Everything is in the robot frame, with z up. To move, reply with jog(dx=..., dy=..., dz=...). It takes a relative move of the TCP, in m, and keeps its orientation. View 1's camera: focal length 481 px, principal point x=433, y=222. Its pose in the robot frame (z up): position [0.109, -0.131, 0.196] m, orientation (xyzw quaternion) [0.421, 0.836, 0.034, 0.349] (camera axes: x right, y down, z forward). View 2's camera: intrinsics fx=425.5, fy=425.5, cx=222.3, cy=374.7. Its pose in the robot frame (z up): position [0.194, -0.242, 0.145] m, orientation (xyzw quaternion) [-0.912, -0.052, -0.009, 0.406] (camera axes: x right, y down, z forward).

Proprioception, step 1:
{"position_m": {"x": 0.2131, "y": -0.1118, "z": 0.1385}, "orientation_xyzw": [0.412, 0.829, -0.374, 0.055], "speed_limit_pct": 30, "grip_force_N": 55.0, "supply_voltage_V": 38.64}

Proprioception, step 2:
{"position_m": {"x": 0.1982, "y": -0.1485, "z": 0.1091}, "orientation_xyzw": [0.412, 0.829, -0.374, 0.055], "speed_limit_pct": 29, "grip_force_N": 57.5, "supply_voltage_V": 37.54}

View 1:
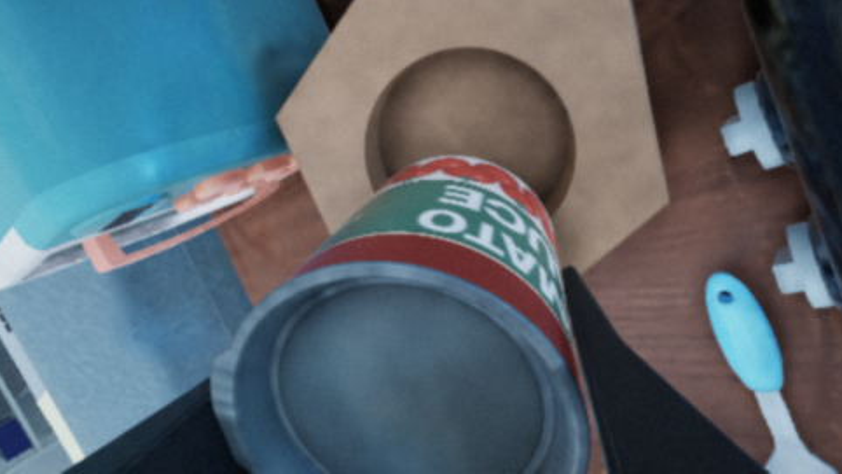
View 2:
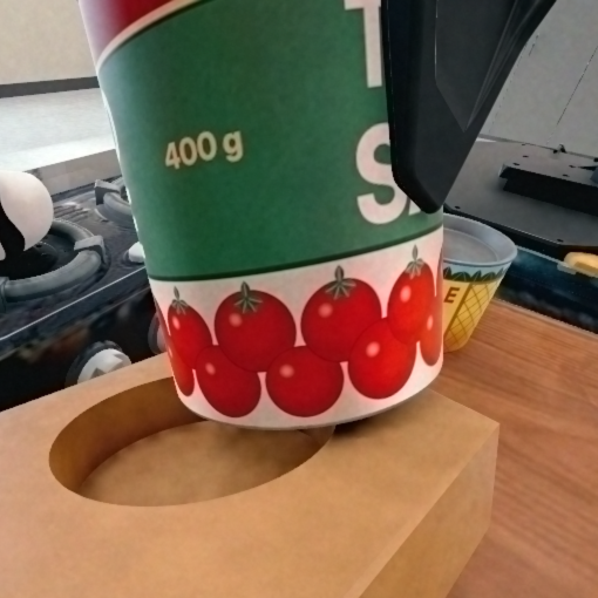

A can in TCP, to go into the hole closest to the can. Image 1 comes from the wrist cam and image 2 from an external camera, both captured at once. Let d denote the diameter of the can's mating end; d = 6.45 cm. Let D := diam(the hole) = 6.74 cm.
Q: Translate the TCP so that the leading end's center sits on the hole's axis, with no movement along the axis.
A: jog(dx=-0.0269, dy=-0.0129, dz=-0.0014)

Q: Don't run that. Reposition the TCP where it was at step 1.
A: jog(dx=0.0149, dy=0.0367, dz=0.0294)

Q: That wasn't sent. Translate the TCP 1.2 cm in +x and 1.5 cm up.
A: jog(dx=0.0120, dy=0.0000, dz=0.0150)

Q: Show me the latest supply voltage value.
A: 37.54 V
